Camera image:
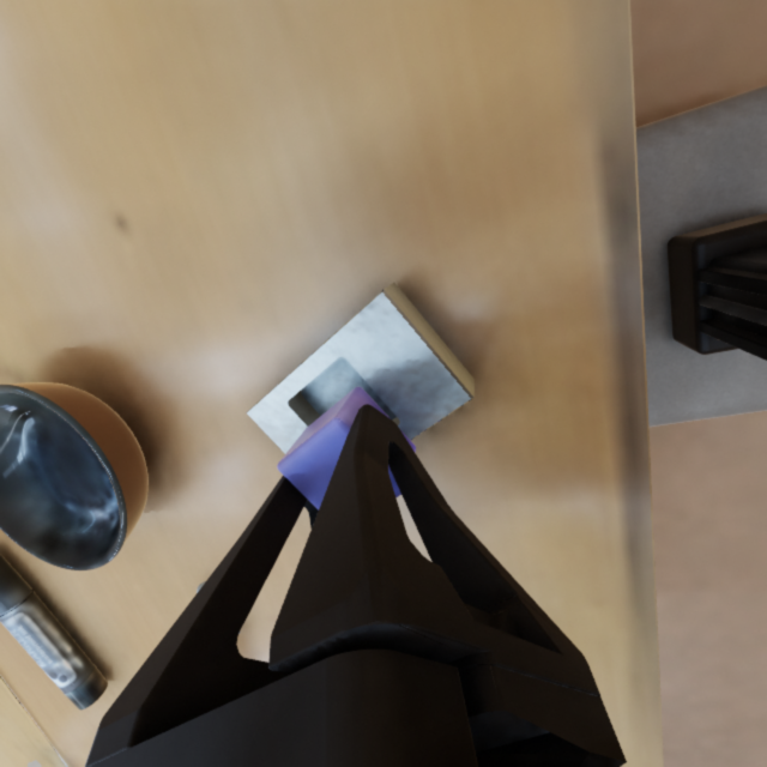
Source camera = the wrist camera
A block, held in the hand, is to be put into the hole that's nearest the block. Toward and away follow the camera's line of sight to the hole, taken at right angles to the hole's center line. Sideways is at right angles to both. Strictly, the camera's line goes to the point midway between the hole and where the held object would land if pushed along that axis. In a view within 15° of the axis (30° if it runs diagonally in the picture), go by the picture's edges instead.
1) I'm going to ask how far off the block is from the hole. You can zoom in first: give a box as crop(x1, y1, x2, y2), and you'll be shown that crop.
crop(250, 290, 510, 550)
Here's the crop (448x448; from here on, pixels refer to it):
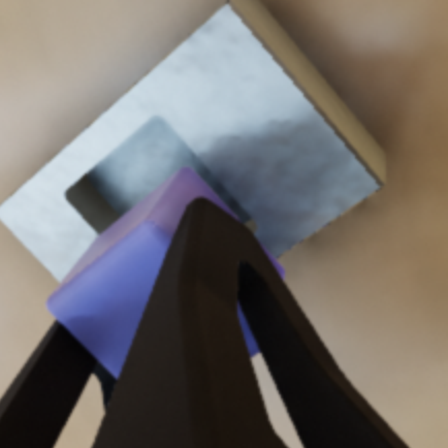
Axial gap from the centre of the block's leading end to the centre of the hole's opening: 3.7 mm
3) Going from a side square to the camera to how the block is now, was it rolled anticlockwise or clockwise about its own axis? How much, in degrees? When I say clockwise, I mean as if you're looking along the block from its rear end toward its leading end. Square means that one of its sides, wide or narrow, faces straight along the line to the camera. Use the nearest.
23 degrees clockwise
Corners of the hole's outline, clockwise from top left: (60, 194), (157, 111), (261, 229), (159, 300)
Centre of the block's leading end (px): (189, 254)
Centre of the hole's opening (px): (158, 211)
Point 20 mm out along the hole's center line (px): (125, 257)
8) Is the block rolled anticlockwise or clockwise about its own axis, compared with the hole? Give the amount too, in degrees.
1 degree anticlockwise
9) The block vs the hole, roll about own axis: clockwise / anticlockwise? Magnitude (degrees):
1 degree anticlockwise
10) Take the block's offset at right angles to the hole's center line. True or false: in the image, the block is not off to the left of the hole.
True
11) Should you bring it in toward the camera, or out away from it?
In toward the camera
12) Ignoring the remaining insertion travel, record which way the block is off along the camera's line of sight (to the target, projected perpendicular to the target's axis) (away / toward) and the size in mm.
Away, 2.6 mm
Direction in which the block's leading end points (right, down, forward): [0.19, -0.35, 0.92]
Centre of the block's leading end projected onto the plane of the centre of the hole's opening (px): (193, 246)
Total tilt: 1 degree
